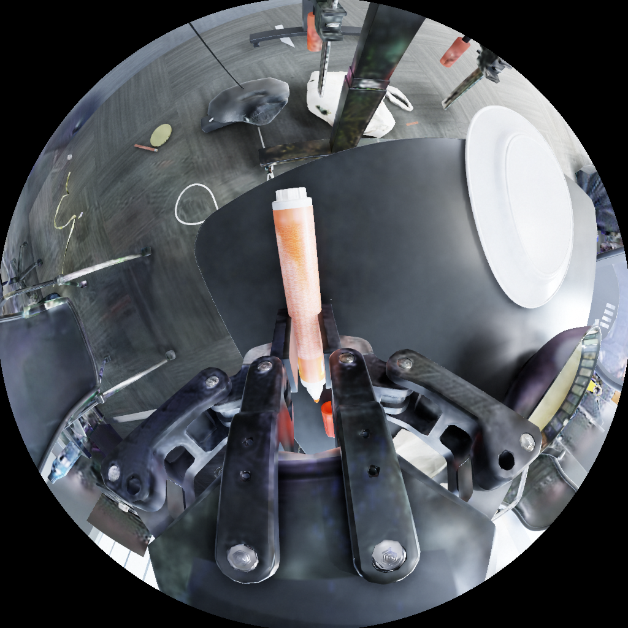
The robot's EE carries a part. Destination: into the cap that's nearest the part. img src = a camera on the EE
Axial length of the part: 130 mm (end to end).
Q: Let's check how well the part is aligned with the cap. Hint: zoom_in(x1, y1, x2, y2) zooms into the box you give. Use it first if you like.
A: zoom_in(260, 340, 360, 440)
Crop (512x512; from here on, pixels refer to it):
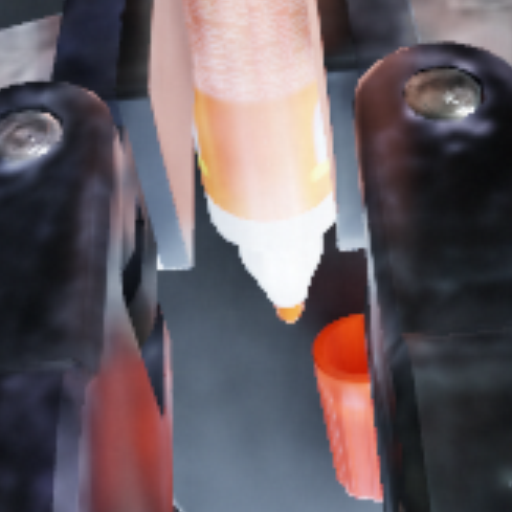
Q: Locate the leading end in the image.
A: (291, 320)
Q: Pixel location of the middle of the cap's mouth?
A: (364, 346)
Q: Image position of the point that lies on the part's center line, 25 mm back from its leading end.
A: (275, 203)
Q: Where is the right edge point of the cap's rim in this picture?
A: (406, 341)
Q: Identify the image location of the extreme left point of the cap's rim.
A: (322, 351)
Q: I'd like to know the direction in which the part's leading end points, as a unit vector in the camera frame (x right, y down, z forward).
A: [0.09, 0.85, 0.53]
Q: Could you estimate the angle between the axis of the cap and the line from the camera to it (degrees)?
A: 47.4
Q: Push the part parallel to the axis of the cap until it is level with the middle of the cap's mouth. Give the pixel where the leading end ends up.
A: (293, 341)
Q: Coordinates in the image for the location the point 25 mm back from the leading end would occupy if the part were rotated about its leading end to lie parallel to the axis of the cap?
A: (271, 171)
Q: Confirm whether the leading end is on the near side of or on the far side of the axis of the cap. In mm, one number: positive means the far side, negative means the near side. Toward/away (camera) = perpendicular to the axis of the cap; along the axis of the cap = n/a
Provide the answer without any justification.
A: 2.6
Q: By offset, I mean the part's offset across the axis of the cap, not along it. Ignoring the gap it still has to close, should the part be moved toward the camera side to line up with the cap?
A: Yes
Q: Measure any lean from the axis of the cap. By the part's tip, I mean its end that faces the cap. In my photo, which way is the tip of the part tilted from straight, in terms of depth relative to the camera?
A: Away from the camera
